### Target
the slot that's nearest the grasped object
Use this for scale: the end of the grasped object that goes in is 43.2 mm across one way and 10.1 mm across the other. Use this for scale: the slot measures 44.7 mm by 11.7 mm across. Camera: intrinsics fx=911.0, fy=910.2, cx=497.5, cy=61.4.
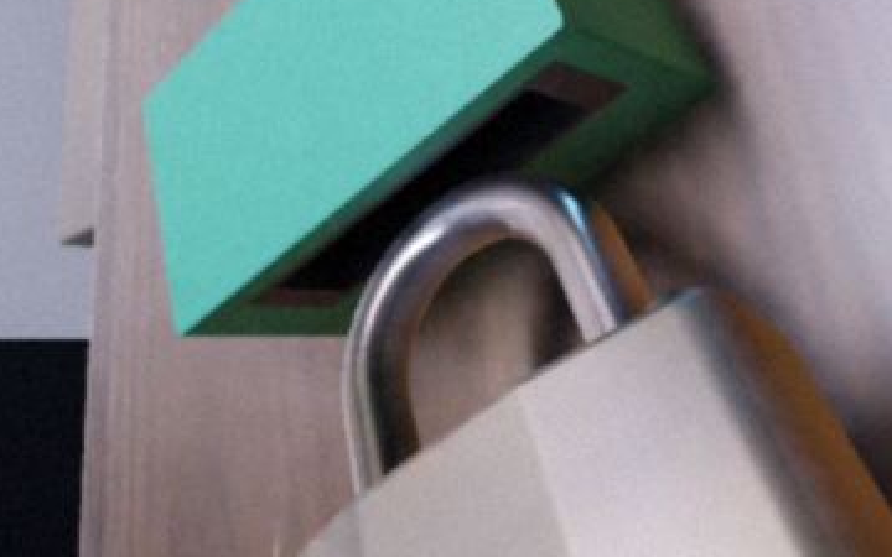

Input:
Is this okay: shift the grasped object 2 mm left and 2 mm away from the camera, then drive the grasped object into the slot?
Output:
No. Tilt the grasped object's back end 17° away from the camera, pivoting on its leading end. Roll it 9° counterclockwise, as seen from its back end. Then make that move, and slide it straight in.
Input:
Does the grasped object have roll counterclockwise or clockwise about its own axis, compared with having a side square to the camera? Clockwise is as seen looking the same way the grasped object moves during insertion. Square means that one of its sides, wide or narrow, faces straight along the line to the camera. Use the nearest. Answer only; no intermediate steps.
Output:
Counterclockwise
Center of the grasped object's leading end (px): (441, 207)
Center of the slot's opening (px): (425, 203)
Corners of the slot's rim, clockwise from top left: (275, 287), (527, 88), (590, 109), (346, 291)
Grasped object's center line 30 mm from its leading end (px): (512, 444)
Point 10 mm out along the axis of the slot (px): (449, 279)
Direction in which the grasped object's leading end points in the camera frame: [-0.26, -0.61, 0.75]
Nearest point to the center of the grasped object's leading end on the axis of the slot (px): (430, 219)
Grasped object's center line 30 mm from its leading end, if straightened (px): (529, 471)
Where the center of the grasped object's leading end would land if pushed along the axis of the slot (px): (436, 191)
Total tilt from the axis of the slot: 17°
